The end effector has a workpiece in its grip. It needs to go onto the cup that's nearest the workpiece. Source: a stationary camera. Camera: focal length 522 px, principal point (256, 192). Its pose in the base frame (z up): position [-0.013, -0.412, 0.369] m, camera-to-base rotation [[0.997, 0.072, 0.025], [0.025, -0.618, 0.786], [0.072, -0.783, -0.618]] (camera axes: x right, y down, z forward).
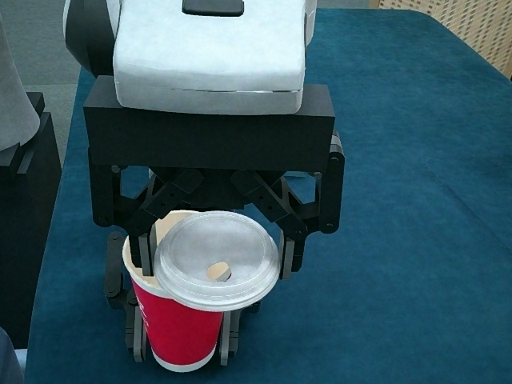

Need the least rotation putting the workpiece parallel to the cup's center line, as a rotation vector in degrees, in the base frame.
[1, 1, 0]
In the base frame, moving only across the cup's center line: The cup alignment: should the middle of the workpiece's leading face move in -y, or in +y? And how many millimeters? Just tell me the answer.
+y, 17.2 mm
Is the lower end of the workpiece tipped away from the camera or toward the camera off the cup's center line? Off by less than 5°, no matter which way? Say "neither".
neither
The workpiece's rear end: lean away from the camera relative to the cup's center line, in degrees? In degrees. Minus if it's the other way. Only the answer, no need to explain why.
1
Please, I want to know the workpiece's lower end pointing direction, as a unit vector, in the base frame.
[0.02, -0.01, -1.00]
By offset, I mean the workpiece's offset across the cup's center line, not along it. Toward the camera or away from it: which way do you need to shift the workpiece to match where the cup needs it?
Away
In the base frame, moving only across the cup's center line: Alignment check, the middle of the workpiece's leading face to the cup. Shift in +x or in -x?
-x
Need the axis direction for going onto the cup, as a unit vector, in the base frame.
[0.00, 0.00, -1.00]
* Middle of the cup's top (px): (181, 246)
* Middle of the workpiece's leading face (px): (217, 261)
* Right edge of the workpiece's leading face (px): (279, 260)
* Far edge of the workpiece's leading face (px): (216, 220)
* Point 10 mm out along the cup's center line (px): (181, 236)
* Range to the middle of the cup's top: 36.5 cm
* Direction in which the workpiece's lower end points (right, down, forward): [-0.05, 0.79, 0.61]
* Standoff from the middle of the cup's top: 5.3 mm
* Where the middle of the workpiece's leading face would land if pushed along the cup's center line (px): (217, 267)
